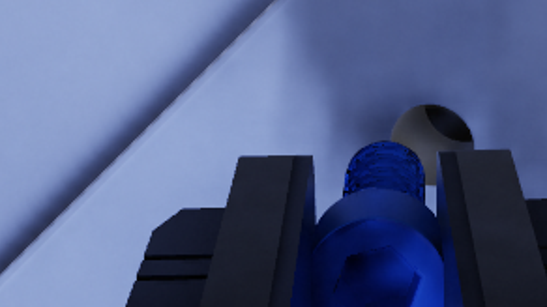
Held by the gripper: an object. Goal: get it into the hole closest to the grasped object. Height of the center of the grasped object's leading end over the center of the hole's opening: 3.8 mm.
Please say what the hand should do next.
Swing the object's tail end 14° to the left, pivoting on its leading end. Shift the object 0.0041 m to the right and 0.0025 m toward the top of the picture. Then slide it straight in.
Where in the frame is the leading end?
(385, 176)
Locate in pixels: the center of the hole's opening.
(432, 145)
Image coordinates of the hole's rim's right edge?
(473, 149)
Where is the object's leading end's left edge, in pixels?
(345, 176)
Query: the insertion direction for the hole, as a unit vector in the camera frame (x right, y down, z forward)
[0.25, -0.23, 0.94]
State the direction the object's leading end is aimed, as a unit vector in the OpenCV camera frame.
[0.01, -0.22, 0.97]
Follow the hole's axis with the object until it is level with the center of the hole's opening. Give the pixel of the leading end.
(394, 164)
